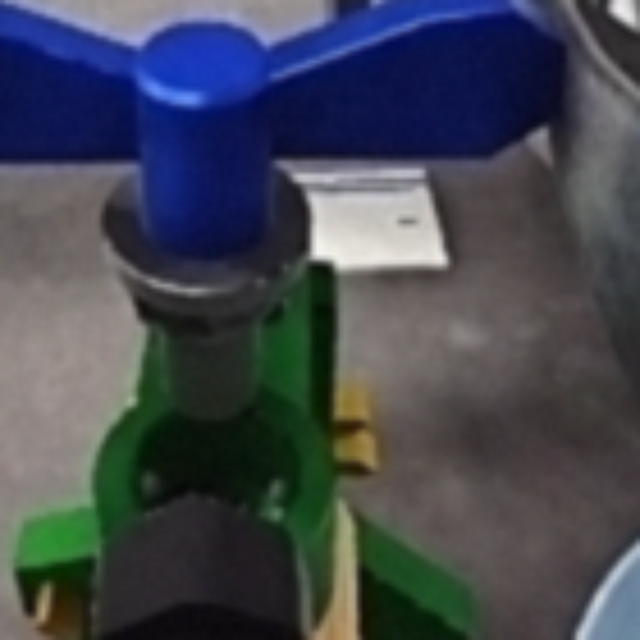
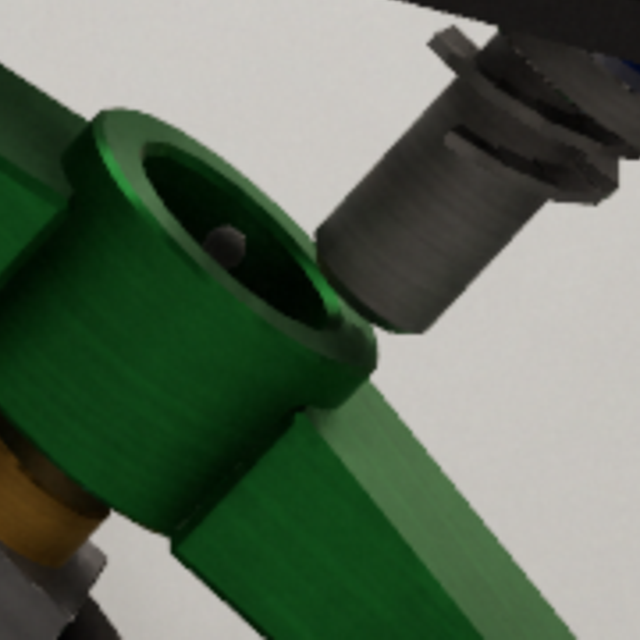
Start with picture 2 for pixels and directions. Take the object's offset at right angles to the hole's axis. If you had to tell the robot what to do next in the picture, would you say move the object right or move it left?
I'd say move it left.
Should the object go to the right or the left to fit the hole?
It should go to the left.
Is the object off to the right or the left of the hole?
It's off to the right.
